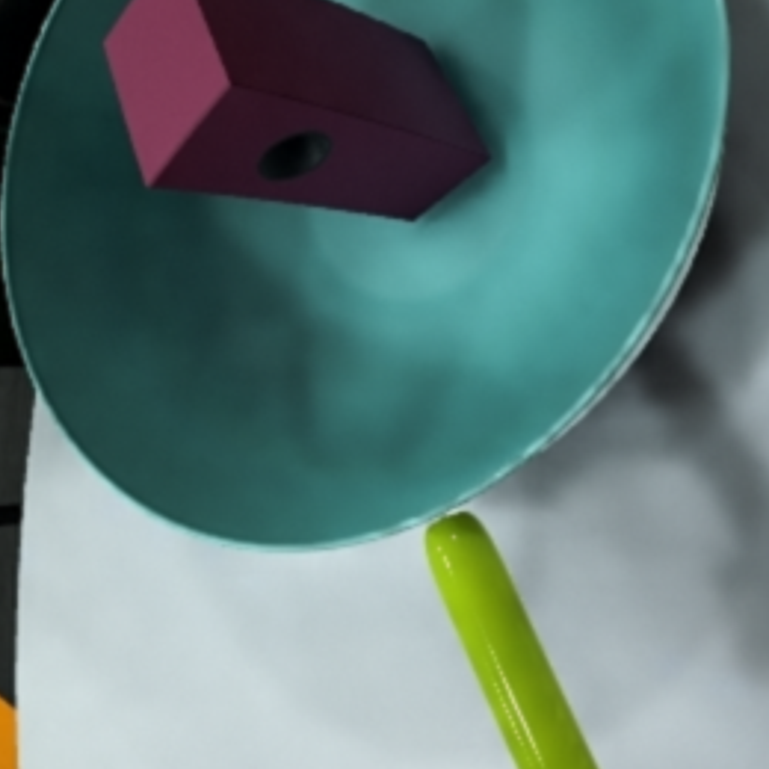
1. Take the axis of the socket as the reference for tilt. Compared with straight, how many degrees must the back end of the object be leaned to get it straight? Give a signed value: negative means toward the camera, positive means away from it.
+9°

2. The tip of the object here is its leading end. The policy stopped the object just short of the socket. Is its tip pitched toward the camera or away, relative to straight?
Its tip is pitched away from the camera.

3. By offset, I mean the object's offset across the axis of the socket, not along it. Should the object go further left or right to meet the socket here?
right

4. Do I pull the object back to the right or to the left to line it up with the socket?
right

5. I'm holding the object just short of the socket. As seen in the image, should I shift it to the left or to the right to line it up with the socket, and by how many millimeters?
To the right, 1.7 mm
